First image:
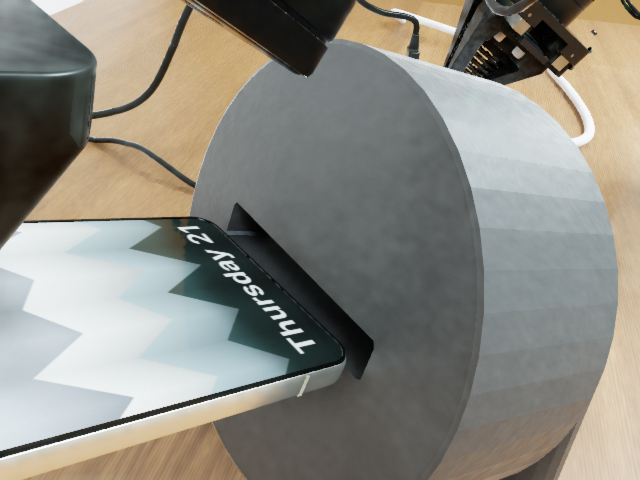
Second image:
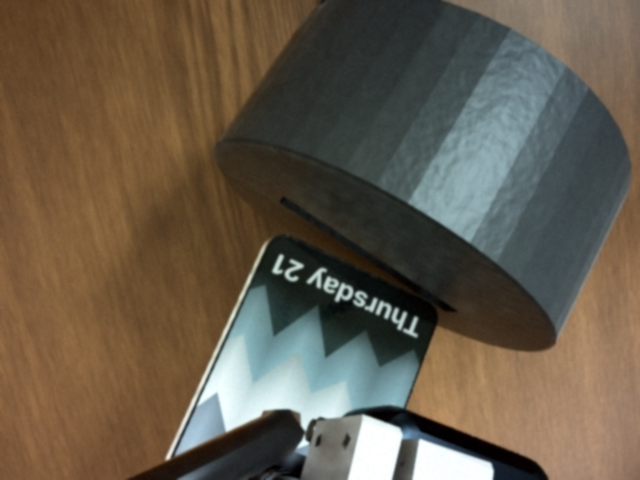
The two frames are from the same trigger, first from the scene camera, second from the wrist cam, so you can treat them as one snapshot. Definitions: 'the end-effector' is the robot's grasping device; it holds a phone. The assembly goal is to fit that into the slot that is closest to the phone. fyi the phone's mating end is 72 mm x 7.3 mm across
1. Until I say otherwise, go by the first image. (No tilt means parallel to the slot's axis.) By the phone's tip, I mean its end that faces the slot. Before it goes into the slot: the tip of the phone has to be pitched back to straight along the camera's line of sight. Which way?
Toward the lens
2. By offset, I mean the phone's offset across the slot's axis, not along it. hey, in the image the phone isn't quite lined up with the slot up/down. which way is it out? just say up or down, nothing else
down
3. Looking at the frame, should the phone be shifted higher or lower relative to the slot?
Higher
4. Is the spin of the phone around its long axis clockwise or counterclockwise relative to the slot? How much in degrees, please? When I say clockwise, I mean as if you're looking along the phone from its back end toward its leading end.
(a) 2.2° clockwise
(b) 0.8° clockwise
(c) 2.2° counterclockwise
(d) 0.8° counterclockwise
a
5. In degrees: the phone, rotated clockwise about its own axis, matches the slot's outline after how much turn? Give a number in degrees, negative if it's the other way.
-2.2
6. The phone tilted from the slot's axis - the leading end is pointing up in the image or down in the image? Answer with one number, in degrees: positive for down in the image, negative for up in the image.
-4.4
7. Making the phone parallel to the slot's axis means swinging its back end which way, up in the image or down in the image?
up
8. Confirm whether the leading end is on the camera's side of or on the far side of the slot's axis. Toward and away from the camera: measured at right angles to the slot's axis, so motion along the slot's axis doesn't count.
far side
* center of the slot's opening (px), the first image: [289, 279]
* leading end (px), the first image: [272, 289]
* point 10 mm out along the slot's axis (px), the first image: [259, 280]
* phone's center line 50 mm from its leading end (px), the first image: [105, 311]
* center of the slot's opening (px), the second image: [368, 256]
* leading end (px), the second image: [359, 268]
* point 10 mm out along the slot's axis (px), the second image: [355, 280]
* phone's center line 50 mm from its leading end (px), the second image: [306, 397]
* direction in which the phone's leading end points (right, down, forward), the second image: [0.39, -0.90, 0.19]
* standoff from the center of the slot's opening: 5 mm
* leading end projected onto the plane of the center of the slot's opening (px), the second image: [366, 257]
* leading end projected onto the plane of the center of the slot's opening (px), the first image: [285, 288]
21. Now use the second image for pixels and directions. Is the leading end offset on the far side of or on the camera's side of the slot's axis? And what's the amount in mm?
far side, 3 mm
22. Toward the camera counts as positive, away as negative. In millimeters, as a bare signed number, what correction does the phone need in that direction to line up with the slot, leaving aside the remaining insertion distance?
3
